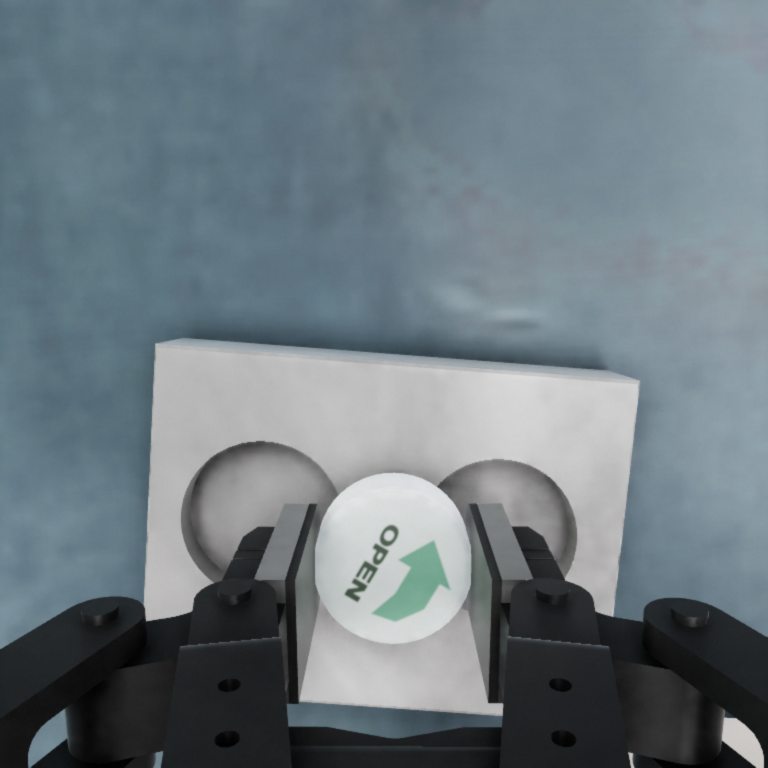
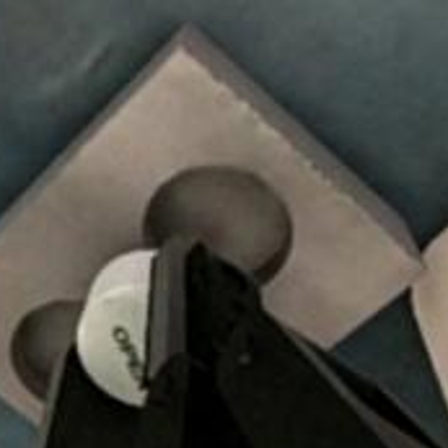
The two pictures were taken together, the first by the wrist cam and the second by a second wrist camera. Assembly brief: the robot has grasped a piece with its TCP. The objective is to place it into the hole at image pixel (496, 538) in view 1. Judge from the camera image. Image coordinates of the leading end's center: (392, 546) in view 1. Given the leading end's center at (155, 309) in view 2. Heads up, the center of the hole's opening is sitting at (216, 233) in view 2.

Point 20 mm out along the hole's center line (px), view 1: (512, 570)
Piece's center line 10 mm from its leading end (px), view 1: (393, 561)
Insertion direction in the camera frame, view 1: [0.00, -0.11, 0.99]
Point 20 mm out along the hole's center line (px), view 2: (214, 285)
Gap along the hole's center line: 4.7 mm
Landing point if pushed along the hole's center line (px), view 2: (158, 296)
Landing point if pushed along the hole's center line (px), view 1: (392, 539)
